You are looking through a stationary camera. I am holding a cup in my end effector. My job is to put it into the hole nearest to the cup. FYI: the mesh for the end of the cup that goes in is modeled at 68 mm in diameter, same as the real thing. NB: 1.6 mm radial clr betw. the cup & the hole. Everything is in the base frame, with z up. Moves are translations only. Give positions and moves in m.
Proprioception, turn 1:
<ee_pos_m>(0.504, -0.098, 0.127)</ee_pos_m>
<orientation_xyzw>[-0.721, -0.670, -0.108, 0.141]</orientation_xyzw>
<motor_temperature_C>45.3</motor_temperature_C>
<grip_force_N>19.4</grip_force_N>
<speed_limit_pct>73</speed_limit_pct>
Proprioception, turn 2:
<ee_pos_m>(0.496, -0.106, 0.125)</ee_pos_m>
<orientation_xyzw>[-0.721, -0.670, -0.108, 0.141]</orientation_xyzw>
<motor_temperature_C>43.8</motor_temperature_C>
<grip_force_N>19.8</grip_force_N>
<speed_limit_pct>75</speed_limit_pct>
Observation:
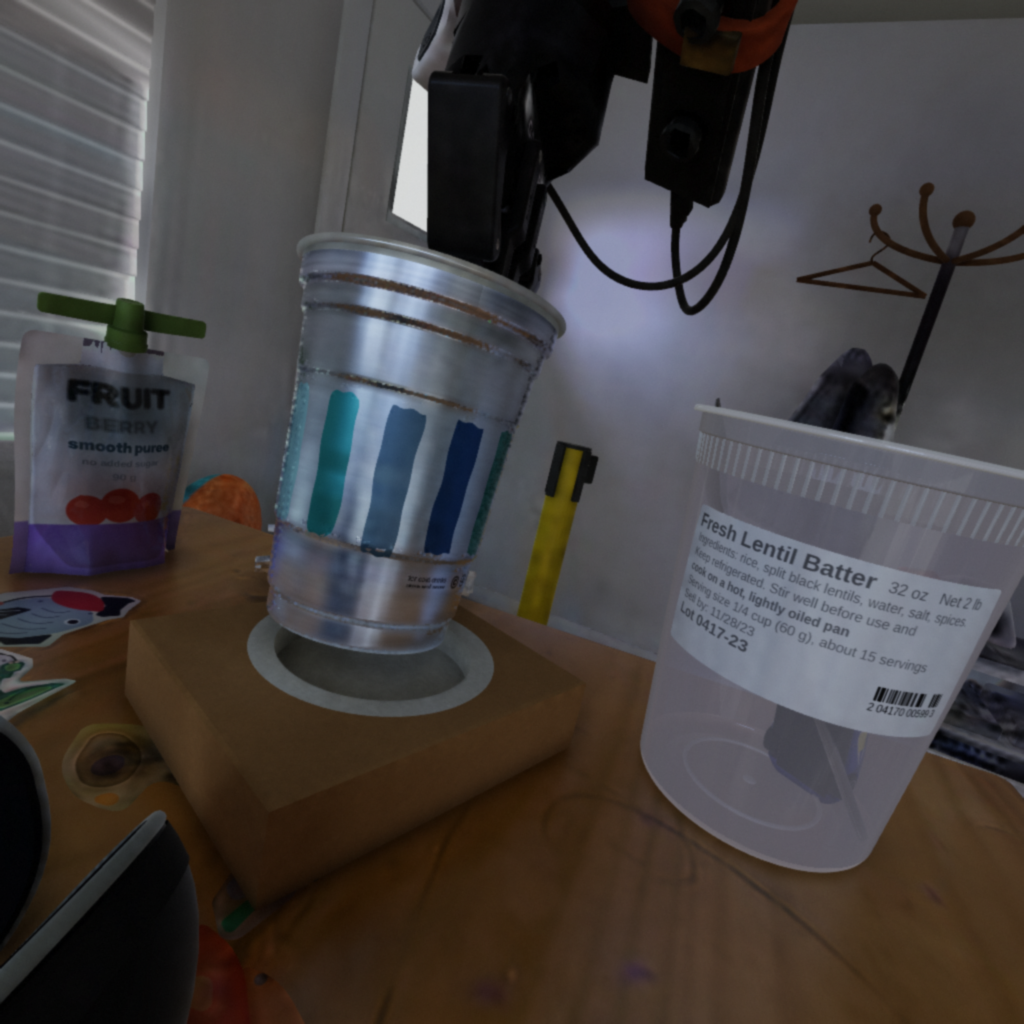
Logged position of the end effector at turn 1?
(0.504, -0.098, 0.127)
